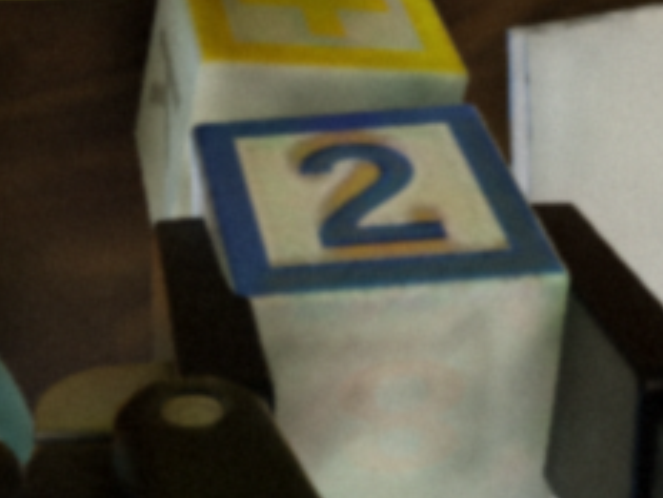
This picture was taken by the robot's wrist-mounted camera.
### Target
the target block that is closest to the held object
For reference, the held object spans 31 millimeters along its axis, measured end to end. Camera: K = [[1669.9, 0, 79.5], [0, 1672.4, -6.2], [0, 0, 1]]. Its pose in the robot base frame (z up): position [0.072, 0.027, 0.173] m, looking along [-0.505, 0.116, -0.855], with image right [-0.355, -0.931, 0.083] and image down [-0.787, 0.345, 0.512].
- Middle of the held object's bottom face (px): (332, 230)
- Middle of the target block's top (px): (311, 180)
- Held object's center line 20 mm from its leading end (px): (371, 349)
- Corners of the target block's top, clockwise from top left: (198, 59), (473, 73), (413, 289), (158, 280)
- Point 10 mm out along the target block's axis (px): (330, 238)
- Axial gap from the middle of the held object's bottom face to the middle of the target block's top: 6.3 mm
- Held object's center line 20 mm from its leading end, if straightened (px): (376, 362)
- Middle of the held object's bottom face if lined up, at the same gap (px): (323, 216)
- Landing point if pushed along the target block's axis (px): (319, 194)
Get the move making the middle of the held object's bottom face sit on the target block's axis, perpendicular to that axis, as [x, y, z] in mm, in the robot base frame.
[2.3, 0.3, 0.0]
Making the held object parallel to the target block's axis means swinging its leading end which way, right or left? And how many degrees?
0.1 degrees left
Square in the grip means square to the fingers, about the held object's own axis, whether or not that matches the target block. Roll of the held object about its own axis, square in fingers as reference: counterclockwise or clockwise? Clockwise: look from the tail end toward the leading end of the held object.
Counterclockwise
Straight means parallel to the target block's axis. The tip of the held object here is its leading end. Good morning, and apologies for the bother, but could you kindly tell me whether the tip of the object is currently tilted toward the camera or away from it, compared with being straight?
Away
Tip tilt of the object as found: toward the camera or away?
As found, the tip is tilted 5.0° away from the camera.
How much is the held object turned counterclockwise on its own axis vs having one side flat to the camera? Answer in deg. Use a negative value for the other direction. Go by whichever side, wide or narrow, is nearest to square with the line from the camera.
-15.1
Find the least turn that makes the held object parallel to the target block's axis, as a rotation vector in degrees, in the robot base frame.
[0, -5, 0]
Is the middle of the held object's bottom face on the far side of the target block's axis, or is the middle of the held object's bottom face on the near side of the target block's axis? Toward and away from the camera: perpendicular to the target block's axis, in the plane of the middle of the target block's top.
Far side
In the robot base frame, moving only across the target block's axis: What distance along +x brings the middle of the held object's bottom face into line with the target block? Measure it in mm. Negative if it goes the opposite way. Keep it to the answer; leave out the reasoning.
2.3
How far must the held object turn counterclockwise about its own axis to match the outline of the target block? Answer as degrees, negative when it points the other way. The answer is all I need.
-10.1
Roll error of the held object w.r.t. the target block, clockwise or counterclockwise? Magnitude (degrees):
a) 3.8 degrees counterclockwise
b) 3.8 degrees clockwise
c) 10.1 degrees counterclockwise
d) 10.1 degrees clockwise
c
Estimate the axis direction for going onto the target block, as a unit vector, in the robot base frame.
[0.00, 0.00, -1.00]
